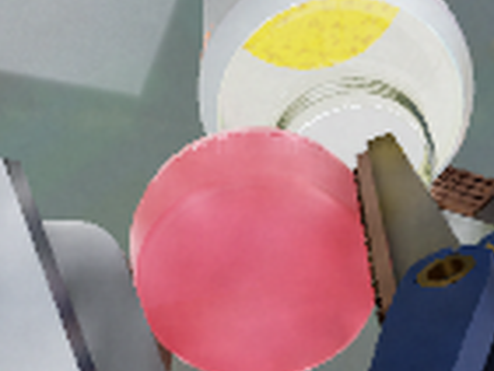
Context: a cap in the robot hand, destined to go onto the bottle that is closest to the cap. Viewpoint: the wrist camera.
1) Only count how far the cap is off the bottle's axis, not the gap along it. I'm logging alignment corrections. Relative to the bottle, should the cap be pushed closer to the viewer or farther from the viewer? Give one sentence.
It should be pushed farther from the viewer.

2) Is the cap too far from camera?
No

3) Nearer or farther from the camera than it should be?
nearer

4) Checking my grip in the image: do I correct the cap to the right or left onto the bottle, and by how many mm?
Right, 19 mm

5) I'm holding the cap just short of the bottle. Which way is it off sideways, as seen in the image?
Left.

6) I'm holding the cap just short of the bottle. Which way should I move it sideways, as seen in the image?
Right.
